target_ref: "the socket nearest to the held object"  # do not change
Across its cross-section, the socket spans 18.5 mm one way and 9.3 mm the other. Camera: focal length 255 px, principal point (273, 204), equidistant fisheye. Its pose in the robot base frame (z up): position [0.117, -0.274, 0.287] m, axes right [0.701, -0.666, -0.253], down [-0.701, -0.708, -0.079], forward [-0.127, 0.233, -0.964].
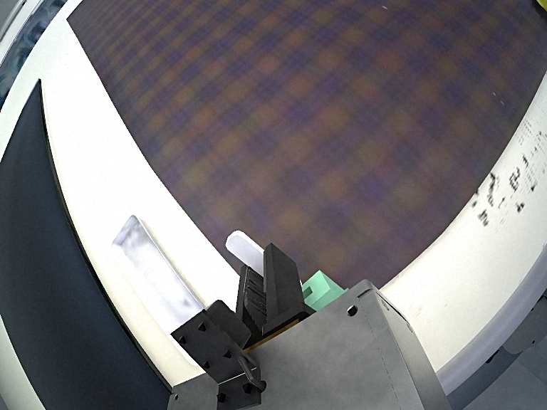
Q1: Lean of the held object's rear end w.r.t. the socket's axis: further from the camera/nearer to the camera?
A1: Further
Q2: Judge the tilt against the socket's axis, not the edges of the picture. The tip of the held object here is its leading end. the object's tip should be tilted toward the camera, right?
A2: no
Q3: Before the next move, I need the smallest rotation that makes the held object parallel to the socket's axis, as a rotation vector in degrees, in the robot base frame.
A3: [4, 0, 0]
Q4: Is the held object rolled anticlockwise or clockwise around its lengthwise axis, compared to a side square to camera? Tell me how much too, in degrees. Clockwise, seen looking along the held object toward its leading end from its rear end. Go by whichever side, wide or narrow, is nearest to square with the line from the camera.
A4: Clockwise, 26.7°
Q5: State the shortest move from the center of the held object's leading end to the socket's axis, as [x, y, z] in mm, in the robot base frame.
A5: [-0.5, -0.2, 0.3]
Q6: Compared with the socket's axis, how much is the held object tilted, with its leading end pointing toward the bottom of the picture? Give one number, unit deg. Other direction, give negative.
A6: 2.1
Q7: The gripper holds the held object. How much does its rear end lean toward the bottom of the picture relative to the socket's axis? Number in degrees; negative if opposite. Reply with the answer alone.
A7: -2.1
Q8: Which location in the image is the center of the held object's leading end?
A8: (297, 290)
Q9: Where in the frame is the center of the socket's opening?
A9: (303, 295)
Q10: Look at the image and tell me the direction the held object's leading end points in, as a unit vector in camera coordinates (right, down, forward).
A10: [0.70, 0.66, 0.29]
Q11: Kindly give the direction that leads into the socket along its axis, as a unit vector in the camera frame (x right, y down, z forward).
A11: [0.69, 0.63, 0.36]
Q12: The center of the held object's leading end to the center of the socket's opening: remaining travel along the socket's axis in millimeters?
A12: 8.4 mm
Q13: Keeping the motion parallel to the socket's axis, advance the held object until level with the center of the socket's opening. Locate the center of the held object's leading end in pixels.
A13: (303, 295)
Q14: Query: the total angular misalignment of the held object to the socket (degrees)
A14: 4.3°
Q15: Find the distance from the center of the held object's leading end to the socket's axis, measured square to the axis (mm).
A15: 0.6 mm
